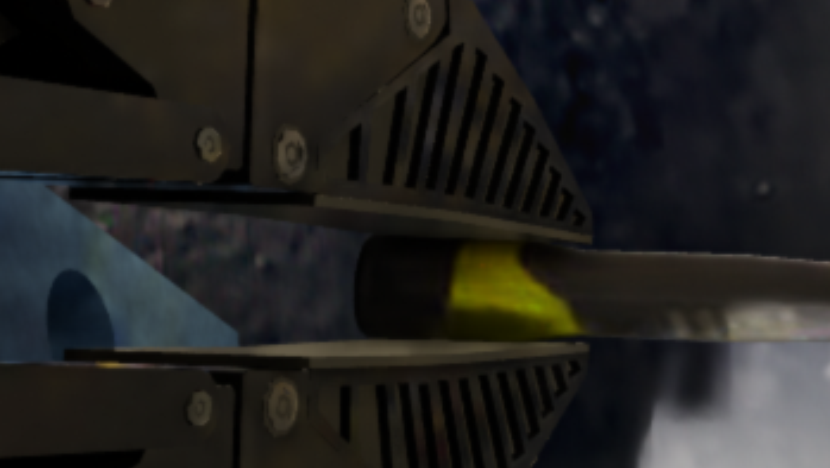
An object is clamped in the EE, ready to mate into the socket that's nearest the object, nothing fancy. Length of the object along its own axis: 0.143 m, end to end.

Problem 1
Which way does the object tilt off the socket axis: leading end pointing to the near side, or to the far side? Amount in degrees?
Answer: 1 deg to the far side

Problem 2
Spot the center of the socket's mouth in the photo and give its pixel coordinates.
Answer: [81, 334]

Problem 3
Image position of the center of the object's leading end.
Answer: [369, 285]

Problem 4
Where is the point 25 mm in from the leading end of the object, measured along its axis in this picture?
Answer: [560, 293]

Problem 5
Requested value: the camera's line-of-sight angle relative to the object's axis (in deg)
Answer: 73

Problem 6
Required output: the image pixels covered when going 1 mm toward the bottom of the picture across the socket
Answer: 7.6

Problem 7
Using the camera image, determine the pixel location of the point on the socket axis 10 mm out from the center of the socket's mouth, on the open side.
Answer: [162, 321]

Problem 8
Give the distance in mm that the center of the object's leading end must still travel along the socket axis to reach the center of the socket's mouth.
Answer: 36 mm

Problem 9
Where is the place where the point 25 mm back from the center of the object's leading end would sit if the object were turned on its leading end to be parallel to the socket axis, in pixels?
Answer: [558, 255]

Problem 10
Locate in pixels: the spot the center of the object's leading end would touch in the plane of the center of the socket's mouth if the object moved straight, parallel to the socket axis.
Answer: [79, 331]

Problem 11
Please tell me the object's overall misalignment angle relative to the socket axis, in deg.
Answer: 12
